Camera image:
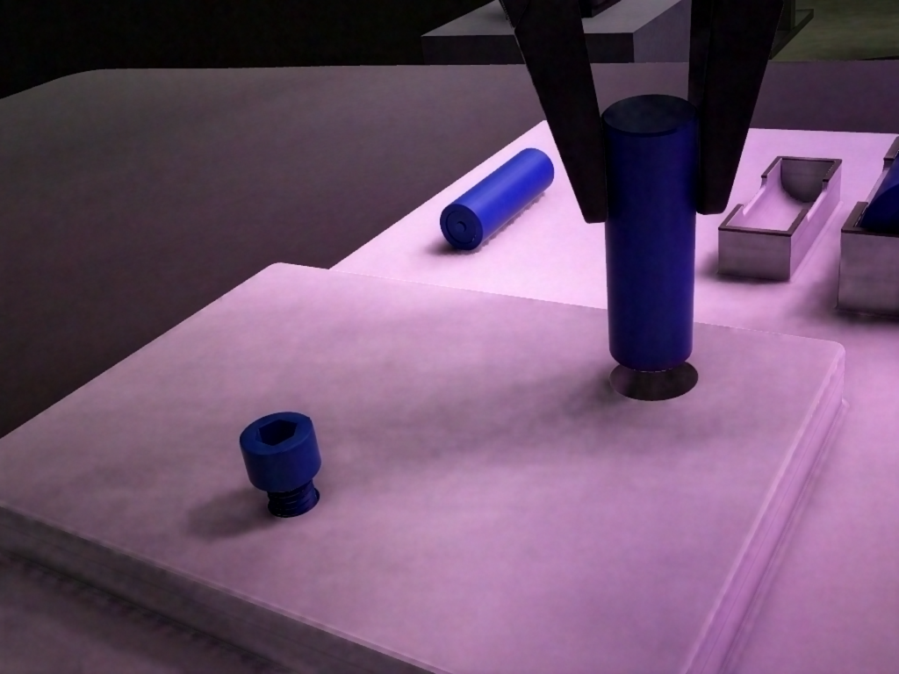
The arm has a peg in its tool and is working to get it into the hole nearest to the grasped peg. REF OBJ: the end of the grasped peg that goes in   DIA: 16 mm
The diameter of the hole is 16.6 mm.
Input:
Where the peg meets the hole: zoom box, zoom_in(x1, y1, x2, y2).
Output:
zoom_in(489, 30, 899, 440)
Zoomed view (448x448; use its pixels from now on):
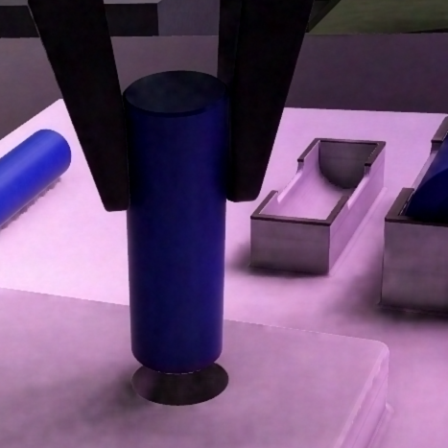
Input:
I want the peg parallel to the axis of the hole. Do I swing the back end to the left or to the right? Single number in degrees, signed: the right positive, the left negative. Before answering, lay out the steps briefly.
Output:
Lower end at (176, 347)
30 mm back along its center line: (175, 201)
If it were straight, that would be at (169, 191)
The difference has a component of 5.3 px to the right
At about 6.23 px/mm, that's 5.3 / 6.23 = 0.9 mm
Its back end leans asin(0.9 / 30) = 2° that way, so its lower end points to the left
=> -2
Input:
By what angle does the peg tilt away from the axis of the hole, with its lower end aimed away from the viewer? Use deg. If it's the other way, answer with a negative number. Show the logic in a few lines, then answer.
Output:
If it were straight, the peg would be seen about 60° from end-on
It's seen about 52° from end-on
Its back end leans 60 - 52 = 8° toward the viewer, so its lower end points away from the viewer
=> 8
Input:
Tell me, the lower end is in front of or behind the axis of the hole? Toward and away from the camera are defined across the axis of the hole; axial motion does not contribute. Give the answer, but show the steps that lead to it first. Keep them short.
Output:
Lower end at (176, 347), hole at (179, 379)
Gap along the axis ≈ 5.1 mm
Pushed straight in, it lands at (177, 372)
Its miss has a component of 6.8 px away from the viewer
Scale that way ≈ 2.9 px/mm
Offset = 6.8 / 2.9 = 2.3 mm
=> Behind
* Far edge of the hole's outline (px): (178, 355)
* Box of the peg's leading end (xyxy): [131, 321, 222, 376]
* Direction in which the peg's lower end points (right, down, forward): [0.13, 0.80, 0.59]
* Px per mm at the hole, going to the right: 5.7
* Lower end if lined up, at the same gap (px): (178, 354)
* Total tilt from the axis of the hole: 8°
